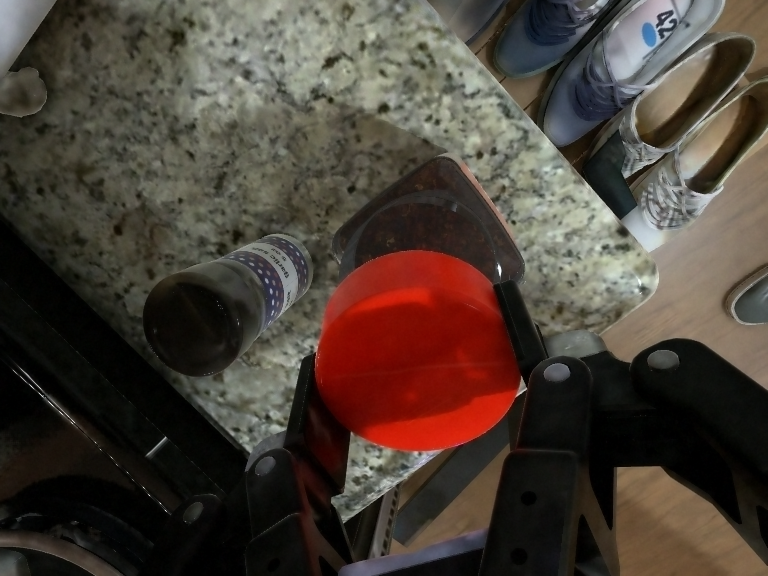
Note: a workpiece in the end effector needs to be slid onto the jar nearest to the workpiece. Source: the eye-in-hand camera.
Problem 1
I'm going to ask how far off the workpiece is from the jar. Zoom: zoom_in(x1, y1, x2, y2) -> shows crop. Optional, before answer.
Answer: zoom_in(210, 110, 630, 530)
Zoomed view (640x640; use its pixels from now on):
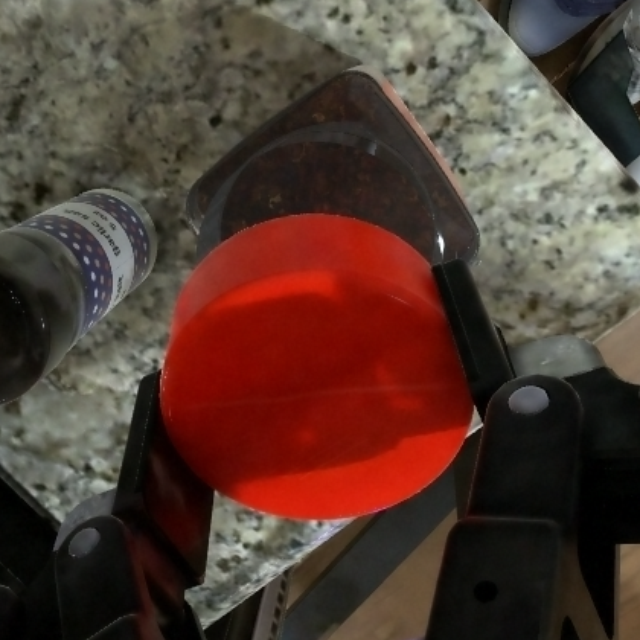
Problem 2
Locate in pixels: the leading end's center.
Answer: (312, 339)
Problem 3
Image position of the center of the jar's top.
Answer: (315, 266)
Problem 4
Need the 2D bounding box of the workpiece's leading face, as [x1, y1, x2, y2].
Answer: [172, 211, 453, 444]
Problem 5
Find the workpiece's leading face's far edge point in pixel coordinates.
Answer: (274, 442)
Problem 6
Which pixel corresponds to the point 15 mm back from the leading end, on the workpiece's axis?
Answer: (313, 385)
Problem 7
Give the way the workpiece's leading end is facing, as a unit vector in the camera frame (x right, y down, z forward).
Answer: [0.03, -0.49, 0.87]
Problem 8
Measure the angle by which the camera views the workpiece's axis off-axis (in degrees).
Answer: 34
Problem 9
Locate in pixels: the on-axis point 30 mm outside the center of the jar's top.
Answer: (298, 313)
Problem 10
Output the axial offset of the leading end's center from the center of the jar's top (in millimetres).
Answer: 8.3
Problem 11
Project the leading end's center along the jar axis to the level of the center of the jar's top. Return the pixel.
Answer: (316, 325)
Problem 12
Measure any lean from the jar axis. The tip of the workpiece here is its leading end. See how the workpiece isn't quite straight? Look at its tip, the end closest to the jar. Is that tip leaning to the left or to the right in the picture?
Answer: Left
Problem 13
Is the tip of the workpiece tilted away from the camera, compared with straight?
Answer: No
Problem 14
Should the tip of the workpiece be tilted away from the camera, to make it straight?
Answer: Yes
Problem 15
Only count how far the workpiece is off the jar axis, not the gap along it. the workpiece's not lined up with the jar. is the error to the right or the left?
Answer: to the right
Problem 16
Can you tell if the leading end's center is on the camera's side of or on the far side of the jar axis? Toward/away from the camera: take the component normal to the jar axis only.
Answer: far side
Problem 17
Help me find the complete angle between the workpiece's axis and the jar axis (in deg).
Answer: 15
